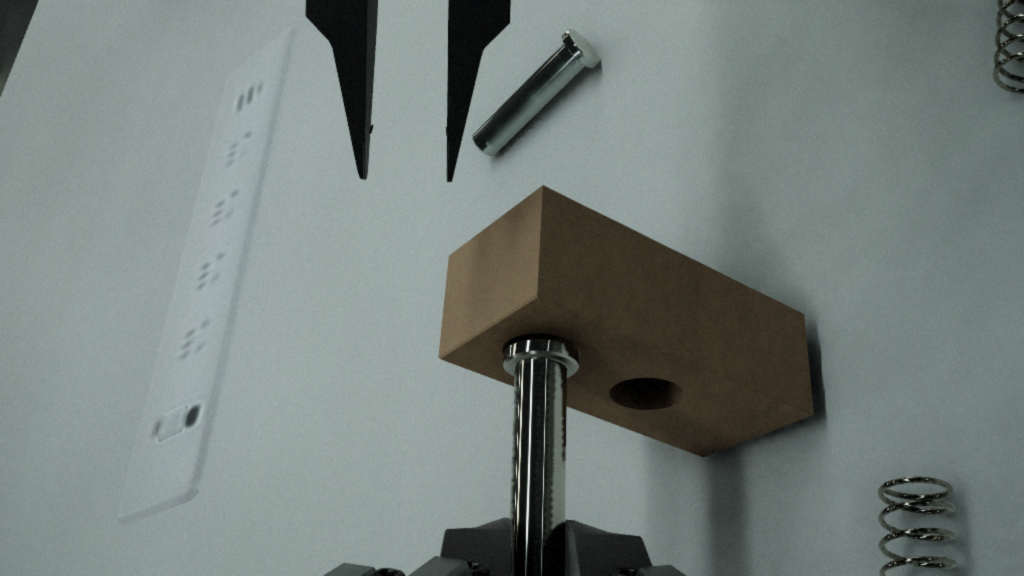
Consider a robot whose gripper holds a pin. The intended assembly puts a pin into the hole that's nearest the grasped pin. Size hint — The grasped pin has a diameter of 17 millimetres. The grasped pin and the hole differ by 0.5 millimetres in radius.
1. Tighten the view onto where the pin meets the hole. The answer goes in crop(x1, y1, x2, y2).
crop(400, 186, 790, 576)
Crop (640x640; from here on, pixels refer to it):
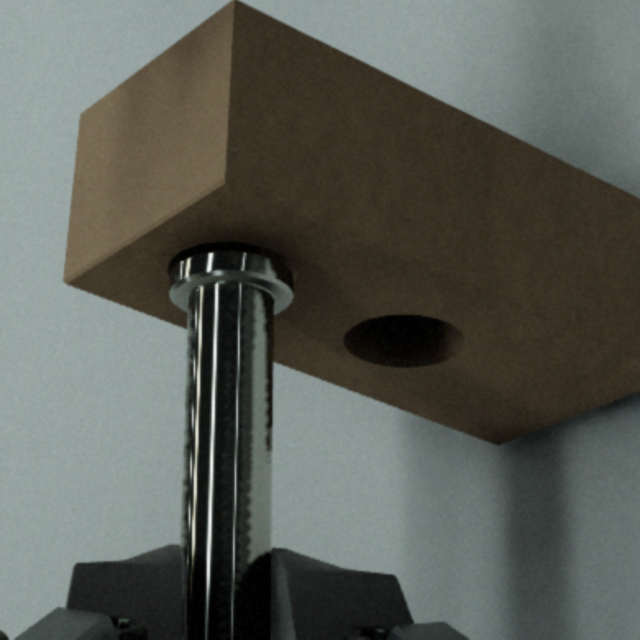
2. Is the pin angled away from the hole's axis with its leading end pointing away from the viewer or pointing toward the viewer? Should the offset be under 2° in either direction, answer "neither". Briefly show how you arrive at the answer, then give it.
If it were straight, the pin would be seen about 62° from end-on
It's seen about 66° from end-on
Its tail end leans 66 - 62 = 4° away from the viewer, so its leading end points toward the viewer
So: toward
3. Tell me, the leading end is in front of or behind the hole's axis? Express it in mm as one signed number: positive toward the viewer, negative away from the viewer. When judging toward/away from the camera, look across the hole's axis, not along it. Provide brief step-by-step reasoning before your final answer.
Leading end at (231, 275), hole at (231, 272)
Gap along the axis ≈ 2.4 mm
Pushed straight in, it lands at (232, 259)
Its miss has a component of 13.3 px toward the viewer
Scale that way ≈ 3.38 px/mm
Offset = 13.3 / 3.38 = 3.9 mm
So: 3.9
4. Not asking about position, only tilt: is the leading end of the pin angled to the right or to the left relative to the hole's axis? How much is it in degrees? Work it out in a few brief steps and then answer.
Leading end at (231, 275)
30 mm back along its center line: (227, 486)
If it were straight, that would be at (221, 481)
The difference has a component of 5.5 px to the right
At about 7.73 px/mm, that's 5.5 / 7.73 = 0.7 mm
Its tail end leans asin(0.7 / 30) = 1° that way, so its leading end points to the left
So: left, 1°
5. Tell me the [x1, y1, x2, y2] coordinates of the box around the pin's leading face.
[170, 249, 293, 299]
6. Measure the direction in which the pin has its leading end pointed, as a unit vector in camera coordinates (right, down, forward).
[0.03, -0.88, 0.46]
